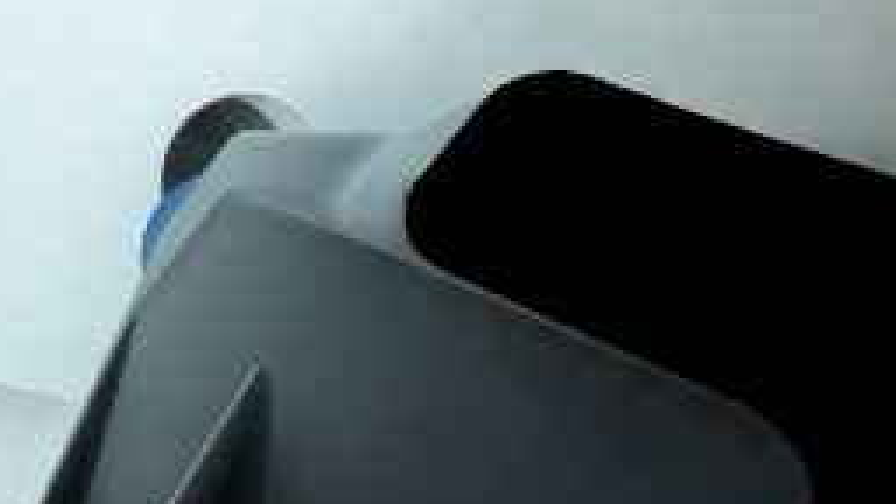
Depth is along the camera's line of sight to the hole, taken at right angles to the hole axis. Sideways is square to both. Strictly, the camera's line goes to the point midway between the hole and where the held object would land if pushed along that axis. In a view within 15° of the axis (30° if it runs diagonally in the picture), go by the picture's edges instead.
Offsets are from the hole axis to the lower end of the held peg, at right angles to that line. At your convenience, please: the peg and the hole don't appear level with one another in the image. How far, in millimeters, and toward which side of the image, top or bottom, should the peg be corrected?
Toward the top, 7.4 mm

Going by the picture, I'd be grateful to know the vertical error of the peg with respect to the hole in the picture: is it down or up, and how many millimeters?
Down, 7.4 mm

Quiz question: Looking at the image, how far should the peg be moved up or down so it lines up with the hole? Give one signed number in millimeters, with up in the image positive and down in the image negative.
+7.4 mm
